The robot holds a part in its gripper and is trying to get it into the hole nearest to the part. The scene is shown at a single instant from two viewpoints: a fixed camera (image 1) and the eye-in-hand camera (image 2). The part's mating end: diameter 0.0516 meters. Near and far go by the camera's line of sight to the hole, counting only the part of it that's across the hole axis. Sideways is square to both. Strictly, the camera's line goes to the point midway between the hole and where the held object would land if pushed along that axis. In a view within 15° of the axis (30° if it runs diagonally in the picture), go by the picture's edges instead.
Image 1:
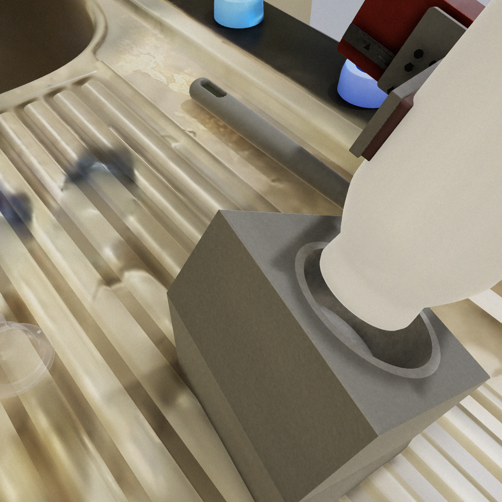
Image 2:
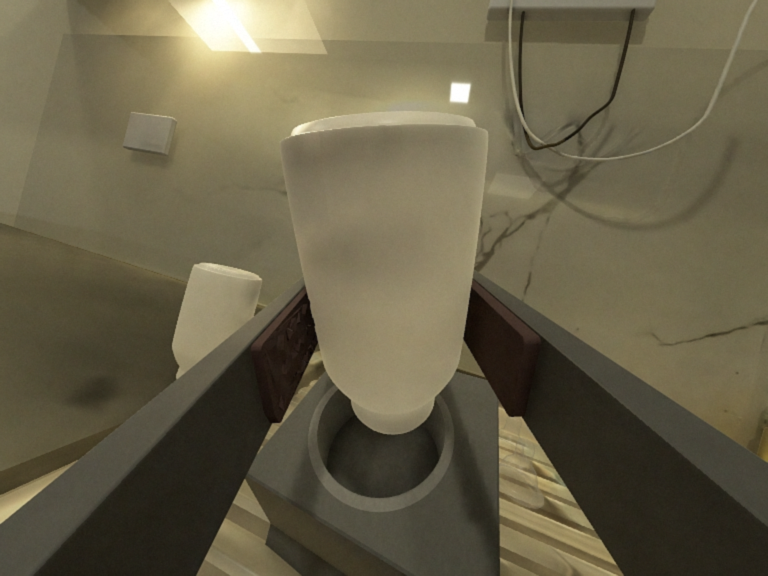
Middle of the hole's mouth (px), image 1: (369, 303)
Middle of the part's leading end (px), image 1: (363, 288)
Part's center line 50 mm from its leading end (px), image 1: (472, 174)
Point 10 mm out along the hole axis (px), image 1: (387, 284)
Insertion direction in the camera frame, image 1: [-0.50, 0.70, 0.51]
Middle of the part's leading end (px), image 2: (392, 395)
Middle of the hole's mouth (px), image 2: (381, 420)
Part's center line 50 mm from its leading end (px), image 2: (388, 299)
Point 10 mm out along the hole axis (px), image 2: (380, 405)
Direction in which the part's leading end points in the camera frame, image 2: [0.04, 0.89, 0.45]
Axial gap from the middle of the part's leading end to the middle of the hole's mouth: 6.5 mm
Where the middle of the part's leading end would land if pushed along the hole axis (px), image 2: (392, 404)
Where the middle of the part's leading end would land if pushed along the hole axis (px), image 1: (351, 301)
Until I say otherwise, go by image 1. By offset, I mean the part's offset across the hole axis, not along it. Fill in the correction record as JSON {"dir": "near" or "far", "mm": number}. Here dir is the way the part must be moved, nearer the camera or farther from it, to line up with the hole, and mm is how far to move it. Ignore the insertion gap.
{"dir": "far", "mm": 7.6}
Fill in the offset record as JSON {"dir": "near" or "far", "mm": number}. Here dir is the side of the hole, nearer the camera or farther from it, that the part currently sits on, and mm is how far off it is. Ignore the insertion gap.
{"dir": "near", "mm": 7.6}
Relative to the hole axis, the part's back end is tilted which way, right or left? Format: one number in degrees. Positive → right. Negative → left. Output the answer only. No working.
1
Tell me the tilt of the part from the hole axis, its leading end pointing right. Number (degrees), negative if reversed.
-1
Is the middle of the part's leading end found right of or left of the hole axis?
Left
